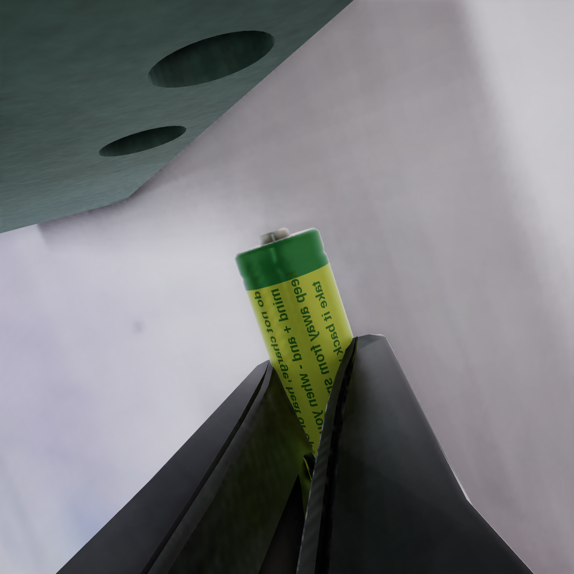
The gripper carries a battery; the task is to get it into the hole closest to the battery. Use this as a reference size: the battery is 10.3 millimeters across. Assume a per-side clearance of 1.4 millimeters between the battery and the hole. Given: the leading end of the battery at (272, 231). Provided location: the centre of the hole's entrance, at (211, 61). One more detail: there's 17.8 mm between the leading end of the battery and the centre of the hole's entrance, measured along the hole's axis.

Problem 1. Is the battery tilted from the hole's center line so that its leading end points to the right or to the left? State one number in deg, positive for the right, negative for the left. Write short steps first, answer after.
Leading end at (272, 231)
10 mm back along its center line: (299, 312)
If it were straight, that would be at (298, 313)
The difference has a component of 1.0 px to the right
At about 8.52 px/mm, that's 1.0 / 8.52 = 0.1 mm
Its back end leans asin(0.1 / 10) = 1° that way, so its leading end points to the left
Final answer: -1

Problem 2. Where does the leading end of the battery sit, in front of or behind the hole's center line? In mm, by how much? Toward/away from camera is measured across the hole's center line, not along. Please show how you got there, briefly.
Leading end at (272, 231), hole at (211, 61)
Gap along the axis ≈ 17.8 mm
Pushed straight in, it lands at (222, 78)
Its miss has a component of 18.9 px away from the viewer
Scale that way ≈ 2.82 px/mm
Offset = 18.9 / 2.82 = 6.7 mm
Final answer: Behind, 6.7 mm

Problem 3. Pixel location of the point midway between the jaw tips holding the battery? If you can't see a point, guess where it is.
(326, 393)

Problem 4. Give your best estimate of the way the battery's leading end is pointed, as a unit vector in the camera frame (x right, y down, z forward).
[-0.32, -0.94, -0.13]

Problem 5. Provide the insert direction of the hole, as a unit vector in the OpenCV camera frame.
[-0.31, -0.94, -0.12]
